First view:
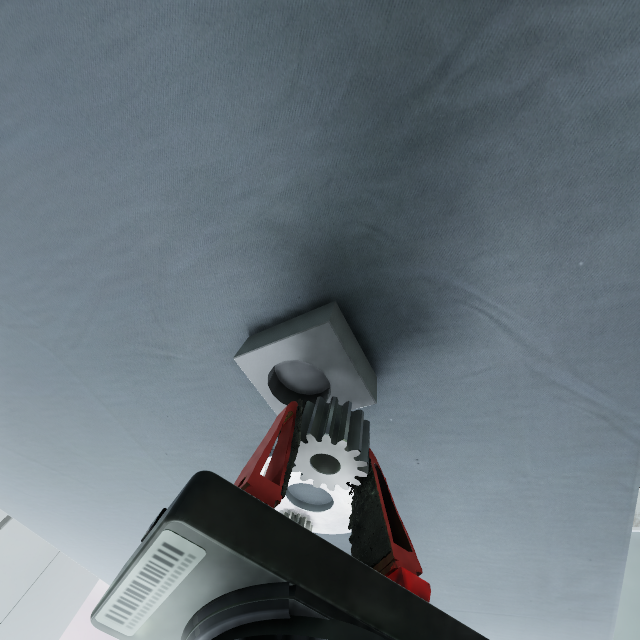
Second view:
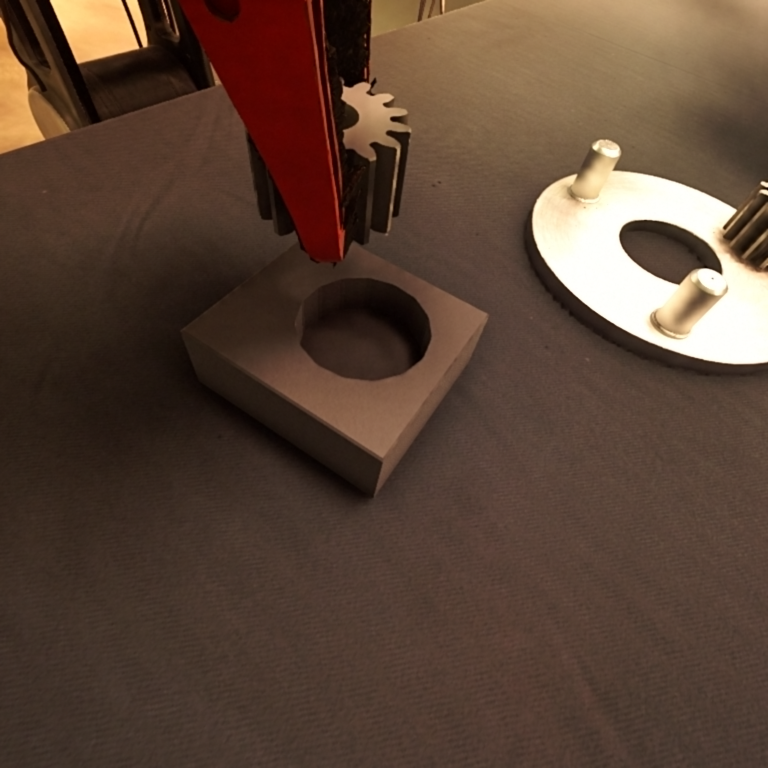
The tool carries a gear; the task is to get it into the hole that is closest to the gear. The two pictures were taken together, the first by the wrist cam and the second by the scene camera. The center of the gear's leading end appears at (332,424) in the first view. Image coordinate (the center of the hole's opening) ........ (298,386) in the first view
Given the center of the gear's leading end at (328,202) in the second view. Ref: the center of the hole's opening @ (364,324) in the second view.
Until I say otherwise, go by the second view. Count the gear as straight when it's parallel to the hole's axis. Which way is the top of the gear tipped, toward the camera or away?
toward

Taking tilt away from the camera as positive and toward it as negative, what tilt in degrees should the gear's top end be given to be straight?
+1.6°

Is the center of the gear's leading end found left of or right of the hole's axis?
Left

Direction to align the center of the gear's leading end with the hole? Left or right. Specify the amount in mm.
Right, 13.3 mm

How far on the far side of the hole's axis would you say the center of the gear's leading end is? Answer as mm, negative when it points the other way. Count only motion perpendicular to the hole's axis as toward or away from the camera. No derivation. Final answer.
23.3

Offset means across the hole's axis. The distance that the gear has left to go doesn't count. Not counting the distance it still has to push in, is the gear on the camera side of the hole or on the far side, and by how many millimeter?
On the far side, 23.3 mm.
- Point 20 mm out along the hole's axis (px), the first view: (290,409)
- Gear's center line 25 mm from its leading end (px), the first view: (325,463)
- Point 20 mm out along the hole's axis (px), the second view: (370,277)
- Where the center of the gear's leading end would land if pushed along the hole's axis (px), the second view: (327,271)
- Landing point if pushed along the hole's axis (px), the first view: (338,390)

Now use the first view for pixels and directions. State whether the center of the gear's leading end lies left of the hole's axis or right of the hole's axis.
Right

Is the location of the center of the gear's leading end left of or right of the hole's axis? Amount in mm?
Right, 26.2 mm
